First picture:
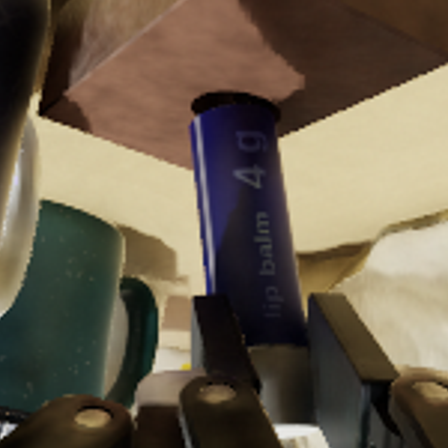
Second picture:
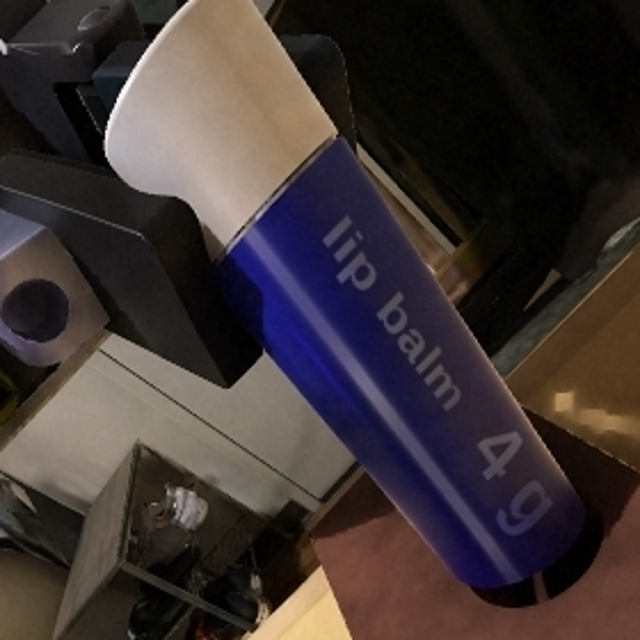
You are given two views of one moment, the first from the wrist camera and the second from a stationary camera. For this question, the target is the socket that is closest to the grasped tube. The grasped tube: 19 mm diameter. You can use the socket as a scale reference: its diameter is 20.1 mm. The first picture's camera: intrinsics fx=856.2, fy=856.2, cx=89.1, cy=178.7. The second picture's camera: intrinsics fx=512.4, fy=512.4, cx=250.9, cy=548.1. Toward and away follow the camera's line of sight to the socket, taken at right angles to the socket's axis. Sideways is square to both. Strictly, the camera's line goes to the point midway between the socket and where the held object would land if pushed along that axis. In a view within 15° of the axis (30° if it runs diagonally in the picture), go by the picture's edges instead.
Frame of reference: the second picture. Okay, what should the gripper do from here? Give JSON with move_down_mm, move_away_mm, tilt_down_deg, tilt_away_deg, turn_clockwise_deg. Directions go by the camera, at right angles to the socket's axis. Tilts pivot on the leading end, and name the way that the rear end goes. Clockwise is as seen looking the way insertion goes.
{"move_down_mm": -0.6, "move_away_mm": 0.1, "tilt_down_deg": 10, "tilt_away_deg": -9, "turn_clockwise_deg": 0}
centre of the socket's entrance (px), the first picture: [235, 111]
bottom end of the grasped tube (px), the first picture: [231, 122]
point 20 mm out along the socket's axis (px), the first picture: [224, 194]
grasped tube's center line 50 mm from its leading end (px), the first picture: [259, 345]
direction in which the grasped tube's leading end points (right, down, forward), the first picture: [-0.05, -0.91, 0.40]
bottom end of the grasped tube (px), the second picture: [512, 537]
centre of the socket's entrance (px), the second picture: [526, 543]
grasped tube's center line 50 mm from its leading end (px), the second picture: [282, 230]
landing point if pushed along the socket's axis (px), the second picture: [523, 547]
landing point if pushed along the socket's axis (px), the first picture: [233, 111]

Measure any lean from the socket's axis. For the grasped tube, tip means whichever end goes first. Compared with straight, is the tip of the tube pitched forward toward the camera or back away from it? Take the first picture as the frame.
The tip is pitched back away from the camera.

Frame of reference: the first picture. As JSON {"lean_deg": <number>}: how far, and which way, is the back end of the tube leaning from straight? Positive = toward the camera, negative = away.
{"lean_deg": 3}
